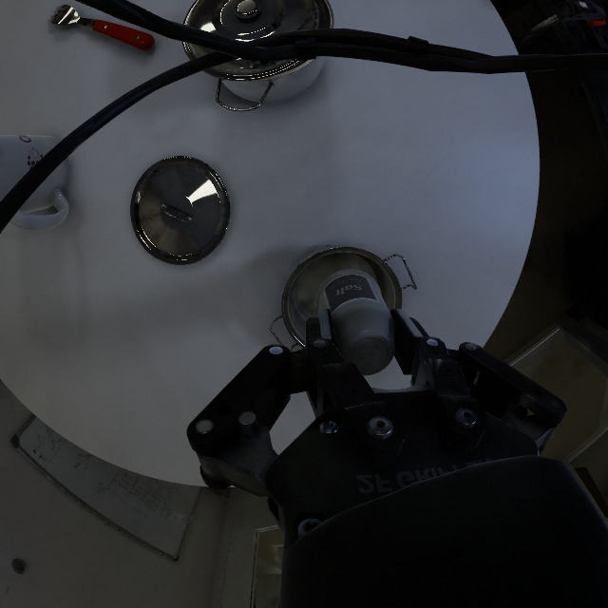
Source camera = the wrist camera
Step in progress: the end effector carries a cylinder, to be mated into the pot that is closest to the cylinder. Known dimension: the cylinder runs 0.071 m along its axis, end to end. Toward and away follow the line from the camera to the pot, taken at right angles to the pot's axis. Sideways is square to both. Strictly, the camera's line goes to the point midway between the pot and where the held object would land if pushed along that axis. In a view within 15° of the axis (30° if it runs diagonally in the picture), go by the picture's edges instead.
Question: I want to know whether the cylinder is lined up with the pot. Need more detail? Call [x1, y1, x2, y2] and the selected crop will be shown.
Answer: [200, 150, 450, 400]
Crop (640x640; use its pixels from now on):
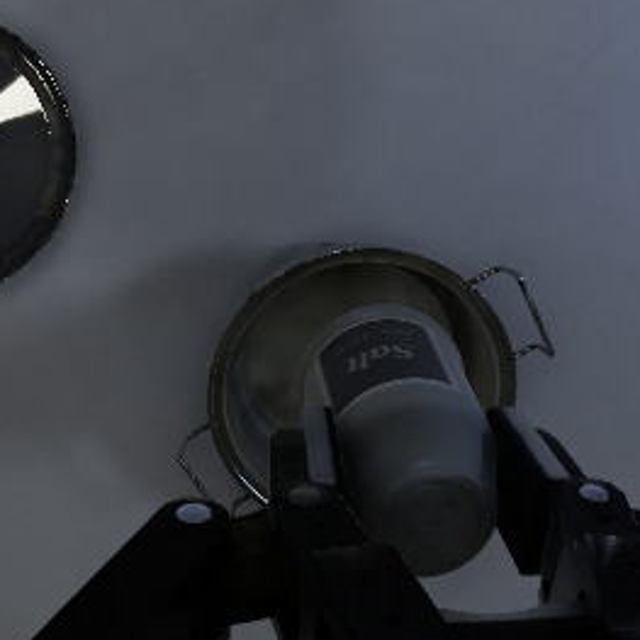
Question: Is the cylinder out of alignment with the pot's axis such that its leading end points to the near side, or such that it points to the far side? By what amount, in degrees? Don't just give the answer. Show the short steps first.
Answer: Leading end at (380, 383)
50 mm back along its center line: (412, 472)
If it were straight, that would be at (414, 471)
The difference has a component of 0.2 px to the far side
At about 3.98 px/mm, that's 0.2 / 3.98 = 0.1 mm
Its rear end leans asin(0.1 / 50) = 0° that way
So: 0 degrees
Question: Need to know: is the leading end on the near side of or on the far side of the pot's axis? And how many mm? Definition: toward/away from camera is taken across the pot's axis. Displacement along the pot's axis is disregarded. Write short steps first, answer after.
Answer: Leading end at (380, 383), pot at (365, 403)
Gap along the axis ≈ 27.3 mm
Pushed straight in, it lands at (367, 349)
Its miss has a component of 50.7 px to the near side
Scale that way ≈ 2.96 px/mm
Offset = 50.7 / 2.96 = 17.1 mm
So: 17.1 mm to the near side
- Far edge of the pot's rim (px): (406, 522)
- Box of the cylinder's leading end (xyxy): [297, 303, 460, 457]
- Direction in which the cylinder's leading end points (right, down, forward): [0.00, -0.39, 0.92]
